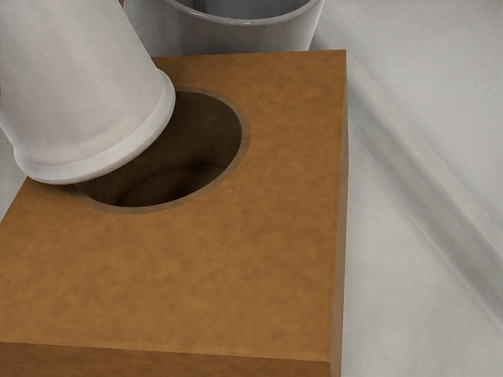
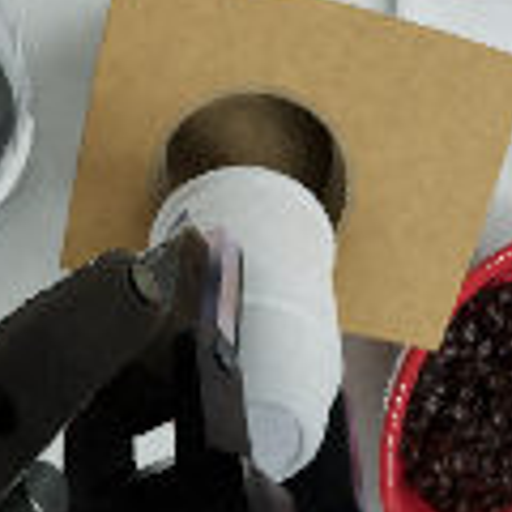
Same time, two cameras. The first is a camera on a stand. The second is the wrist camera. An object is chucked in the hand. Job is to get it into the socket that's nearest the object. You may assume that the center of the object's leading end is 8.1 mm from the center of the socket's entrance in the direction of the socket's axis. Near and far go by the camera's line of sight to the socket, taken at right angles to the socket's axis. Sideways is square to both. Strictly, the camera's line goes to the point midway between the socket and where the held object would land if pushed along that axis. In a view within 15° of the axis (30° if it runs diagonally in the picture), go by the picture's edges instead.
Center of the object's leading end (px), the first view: (97, 123)
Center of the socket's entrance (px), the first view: (155, 143)
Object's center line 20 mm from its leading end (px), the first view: (60, 64)
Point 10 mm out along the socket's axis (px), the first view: (146, 115)
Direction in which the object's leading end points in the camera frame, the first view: [0.28, 0.67, 0.69]
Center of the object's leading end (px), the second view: (242, 250)
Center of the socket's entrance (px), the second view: (252, 187)
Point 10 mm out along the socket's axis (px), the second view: (253, 197)
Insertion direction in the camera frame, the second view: [0.02, -0.38, 0.93]
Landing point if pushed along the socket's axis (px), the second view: (241, 239)
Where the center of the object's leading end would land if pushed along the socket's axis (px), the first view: (106, 145)
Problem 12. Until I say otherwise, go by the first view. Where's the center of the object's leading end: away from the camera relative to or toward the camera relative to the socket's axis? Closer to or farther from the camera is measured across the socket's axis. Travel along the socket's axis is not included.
Away
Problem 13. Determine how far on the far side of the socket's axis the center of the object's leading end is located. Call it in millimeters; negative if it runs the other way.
6.4
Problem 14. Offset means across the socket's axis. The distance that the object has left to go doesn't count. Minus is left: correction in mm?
13.1 mm
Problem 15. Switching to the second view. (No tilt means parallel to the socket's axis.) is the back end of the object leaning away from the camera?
yes
